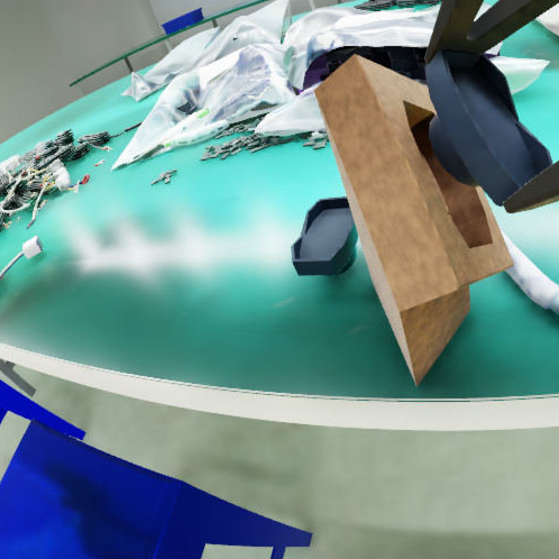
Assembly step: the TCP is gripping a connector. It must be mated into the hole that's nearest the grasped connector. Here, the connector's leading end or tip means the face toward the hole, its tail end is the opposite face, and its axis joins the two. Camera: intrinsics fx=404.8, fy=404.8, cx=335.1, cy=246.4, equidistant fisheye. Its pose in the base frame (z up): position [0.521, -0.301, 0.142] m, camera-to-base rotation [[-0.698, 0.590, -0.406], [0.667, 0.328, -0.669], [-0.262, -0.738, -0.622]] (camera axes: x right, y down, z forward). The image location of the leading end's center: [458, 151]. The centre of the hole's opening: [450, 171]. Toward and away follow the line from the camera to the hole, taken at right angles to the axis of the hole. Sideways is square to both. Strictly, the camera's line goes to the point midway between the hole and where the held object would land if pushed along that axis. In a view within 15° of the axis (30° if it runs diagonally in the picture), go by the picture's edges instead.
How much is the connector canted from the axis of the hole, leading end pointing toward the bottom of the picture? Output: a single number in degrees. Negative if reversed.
8

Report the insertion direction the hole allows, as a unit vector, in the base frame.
[0.43, -0.75, -0.50]

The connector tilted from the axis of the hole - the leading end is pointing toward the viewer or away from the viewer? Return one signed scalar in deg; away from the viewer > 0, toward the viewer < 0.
22

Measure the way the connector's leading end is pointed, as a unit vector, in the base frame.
[0.08, -0.70, -0.71]

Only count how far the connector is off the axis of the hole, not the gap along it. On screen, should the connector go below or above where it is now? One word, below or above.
below

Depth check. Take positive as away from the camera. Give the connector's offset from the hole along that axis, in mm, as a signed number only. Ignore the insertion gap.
-2.4

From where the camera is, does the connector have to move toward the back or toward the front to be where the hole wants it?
back
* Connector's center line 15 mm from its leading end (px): [484, 127]
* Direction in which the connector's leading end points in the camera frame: [-0.34, 0.34, 0.88]
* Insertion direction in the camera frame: [-0.67, 0.38, 0.64]
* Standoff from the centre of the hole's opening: 7.0 mm
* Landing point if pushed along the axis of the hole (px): [441, 161]
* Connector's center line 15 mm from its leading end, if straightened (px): [494, 129]
